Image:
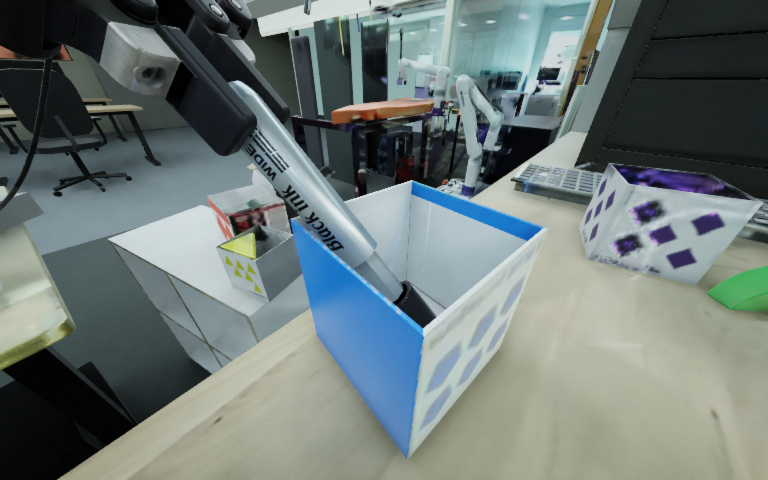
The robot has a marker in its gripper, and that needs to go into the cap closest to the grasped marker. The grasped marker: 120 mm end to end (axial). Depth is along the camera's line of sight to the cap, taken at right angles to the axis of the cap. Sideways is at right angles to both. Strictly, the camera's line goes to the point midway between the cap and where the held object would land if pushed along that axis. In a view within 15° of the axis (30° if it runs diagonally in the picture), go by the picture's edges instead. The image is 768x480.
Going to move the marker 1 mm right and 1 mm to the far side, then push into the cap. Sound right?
Yes. It's already straight, so go ahead.
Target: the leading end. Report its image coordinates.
(391, 294)
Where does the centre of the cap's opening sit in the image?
(394, 295)
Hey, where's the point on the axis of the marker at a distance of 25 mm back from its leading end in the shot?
(364, 262)
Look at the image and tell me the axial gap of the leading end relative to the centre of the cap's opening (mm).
2
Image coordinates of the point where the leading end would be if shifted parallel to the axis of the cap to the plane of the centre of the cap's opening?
(394, 297)
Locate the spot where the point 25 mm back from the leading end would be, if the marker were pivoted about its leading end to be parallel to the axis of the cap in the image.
(363, 263)
